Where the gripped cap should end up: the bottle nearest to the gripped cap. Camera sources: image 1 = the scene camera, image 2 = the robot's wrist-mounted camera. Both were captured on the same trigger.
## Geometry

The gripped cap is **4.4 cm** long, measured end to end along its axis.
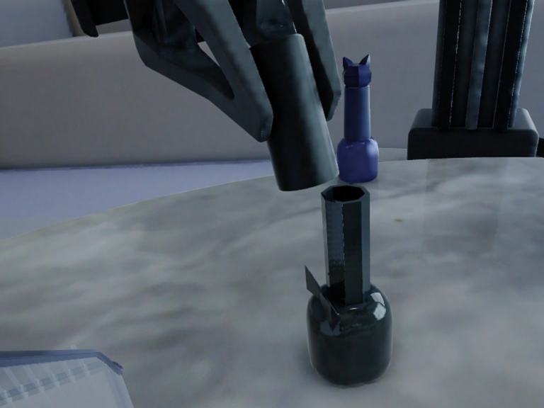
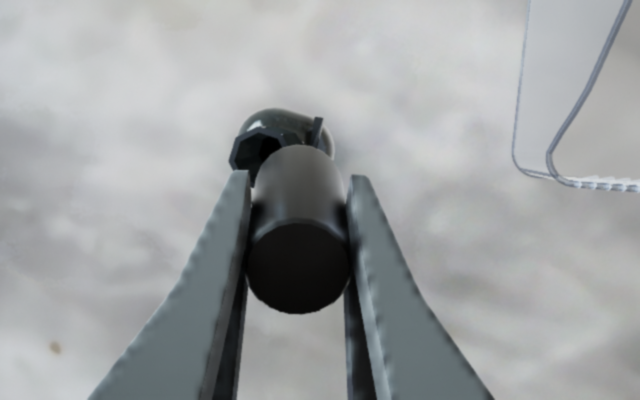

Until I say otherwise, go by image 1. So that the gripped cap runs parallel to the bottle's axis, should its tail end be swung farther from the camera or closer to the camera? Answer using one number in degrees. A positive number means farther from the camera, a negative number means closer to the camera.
-10

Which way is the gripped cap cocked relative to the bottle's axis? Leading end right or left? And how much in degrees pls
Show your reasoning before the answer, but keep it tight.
Leading end at x=308, y=180
30 mm back along its center line: x=284, y=89
If it were straight, that would be at x=302, y=87
The difference has a component of 18.7 px left
At about 3.3 px/mm, that's 18.7 / 3.3 = 5.7 mm
Its tail end leans asin(5.7 / 30) = 11° that way, so its leading end points right
So: right, 11 deg

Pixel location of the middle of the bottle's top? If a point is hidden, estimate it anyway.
x=344, y=193

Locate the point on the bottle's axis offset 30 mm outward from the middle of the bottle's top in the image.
x=342, y=101

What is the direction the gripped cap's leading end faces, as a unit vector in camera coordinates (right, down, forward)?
[0.27, 0.93, 0.25]

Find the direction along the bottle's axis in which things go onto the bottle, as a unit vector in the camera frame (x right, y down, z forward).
[0.10, 0.89, 0.44]

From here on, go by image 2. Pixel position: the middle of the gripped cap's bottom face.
x=299, y=186

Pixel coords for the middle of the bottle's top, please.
x=260, y=159

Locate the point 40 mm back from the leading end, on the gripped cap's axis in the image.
x=298, y=259

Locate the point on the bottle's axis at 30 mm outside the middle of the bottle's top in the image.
x=237, y=165

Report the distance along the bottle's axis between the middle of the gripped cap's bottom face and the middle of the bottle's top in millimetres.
5.1 mm

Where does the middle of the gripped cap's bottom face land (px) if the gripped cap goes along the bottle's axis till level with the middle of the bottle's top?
x=300, y=184

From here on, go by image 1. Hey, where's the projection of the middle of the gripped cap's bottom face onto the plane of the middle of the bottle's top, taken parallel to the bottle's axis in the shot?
x=309, y=194

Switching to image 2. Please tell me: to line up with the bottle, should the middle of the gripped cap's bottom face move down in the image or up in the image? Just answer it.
up

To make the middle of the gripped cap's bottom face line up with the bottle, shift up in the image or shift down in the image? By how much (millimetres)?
up, 6.2 mm
